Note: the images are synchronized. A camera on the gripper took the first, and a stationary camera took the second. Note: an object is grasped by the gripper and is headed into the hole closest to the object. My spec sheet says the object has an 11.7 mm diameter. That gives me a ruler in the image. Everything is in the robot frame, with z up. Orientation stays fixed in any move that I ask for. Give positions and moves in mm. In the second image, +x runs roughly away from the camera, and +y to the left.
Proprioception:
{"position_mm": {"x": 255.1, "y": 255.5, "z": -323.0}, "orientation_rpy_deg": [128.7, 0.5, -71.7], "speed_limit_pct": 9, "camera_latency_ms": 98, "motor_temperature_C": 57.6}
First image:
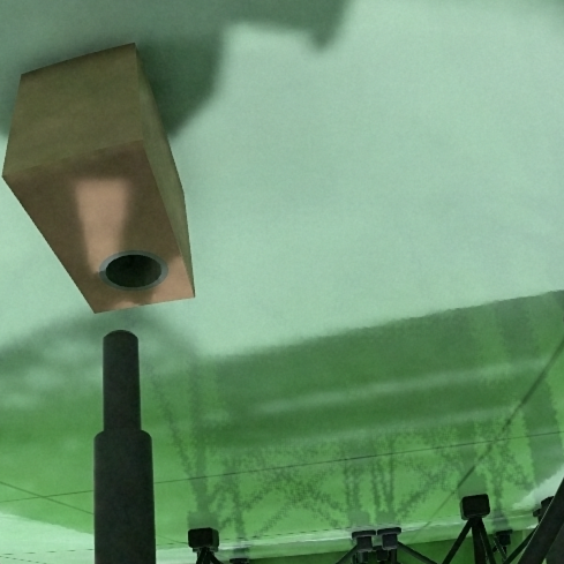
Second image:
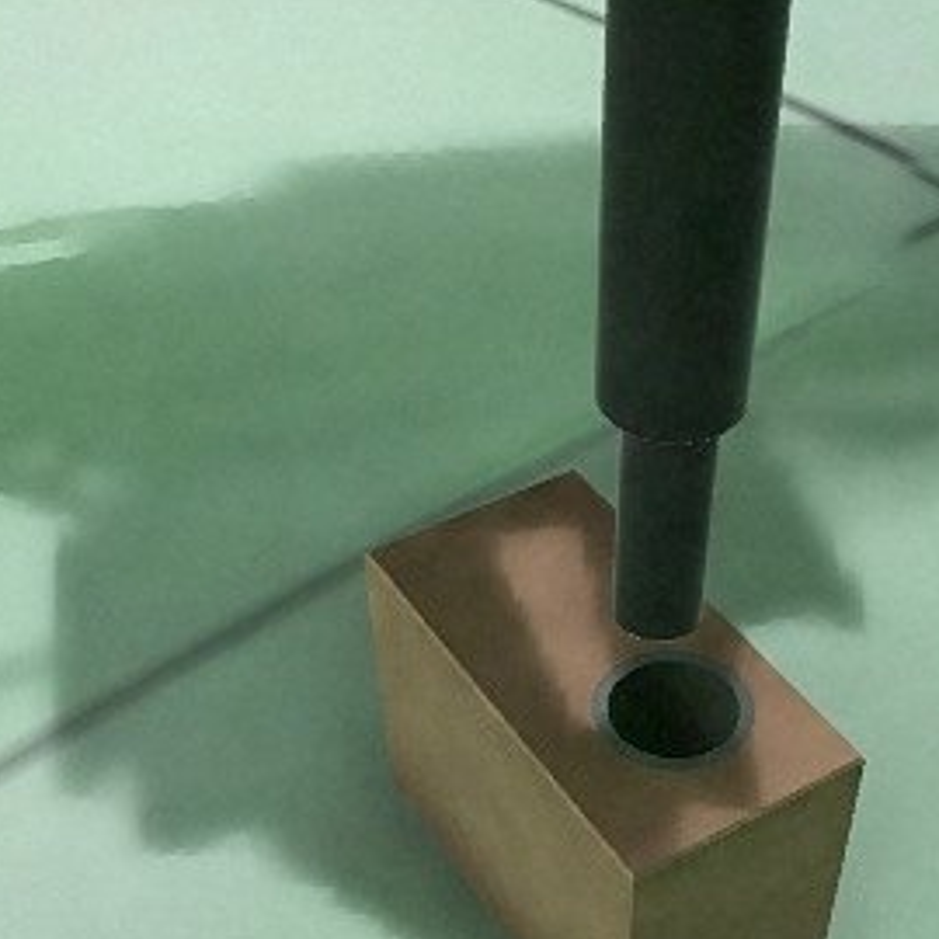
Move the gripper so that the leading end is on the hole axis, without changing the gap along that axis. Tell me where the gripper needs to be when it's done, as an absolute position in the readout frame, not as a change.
{"x": 258.9, "y": 253.3, "z": -323.0}
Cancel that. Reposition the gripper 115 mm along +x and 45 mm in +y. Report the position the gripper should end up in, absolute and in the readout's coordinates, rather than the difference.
{"x": 370.1, "y": 300.5, "z": -323.0}
